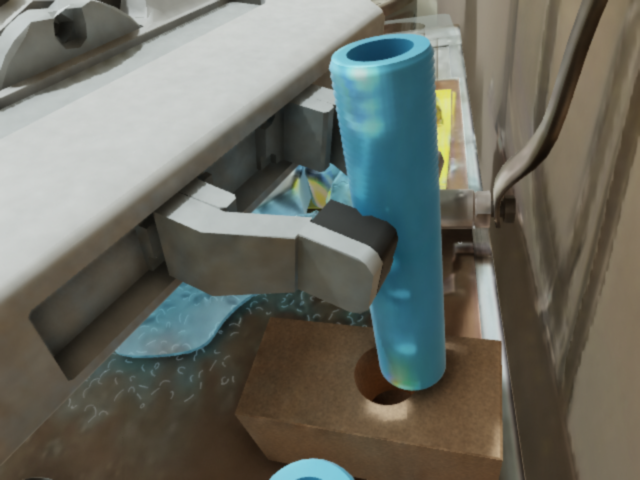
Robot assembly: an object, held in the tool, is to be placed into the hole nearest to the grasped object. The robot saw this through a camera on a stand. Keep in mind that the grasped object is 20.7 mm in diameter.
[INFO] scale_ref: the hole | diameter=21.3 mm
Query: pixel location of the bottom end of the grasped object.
x=412, y=363

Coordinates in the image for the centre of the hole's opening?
x=386, y=373

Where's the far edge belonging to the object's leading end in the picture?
x=407, y=338

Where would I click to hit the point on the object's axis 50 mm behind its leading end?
x=399, y=240

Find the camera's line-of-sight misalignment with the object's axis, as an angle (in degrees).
37°

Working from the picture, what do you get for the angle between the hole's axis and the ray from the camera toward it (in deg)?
28°

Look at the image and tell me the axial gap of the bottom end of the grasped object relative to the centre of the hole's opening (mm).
3.8 mm

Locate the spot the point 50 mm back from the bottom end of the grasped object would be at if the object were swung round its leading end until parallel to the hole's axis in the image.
x=401, y=260

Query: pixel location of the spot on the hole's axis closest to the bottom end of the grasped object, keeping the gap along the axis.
x=385, y=367

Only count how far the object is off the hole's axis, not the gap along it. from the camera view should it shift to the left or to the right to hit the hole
to the left

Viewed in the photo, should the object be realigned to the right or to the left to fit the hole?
Left

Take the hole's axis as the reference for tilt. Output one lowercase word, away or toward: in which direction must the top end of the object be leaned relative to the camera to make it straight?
toward

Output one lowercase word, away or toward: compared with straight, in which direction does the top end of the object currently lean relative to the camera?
away

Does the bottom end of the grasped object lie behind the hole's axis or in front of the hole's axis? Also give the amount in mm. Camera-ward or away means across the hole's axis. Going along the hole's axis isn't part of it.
Behind, 0.6 mm

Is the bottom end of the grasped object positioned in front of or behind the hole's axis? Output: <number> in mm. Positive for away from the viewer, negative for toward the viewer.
0.6
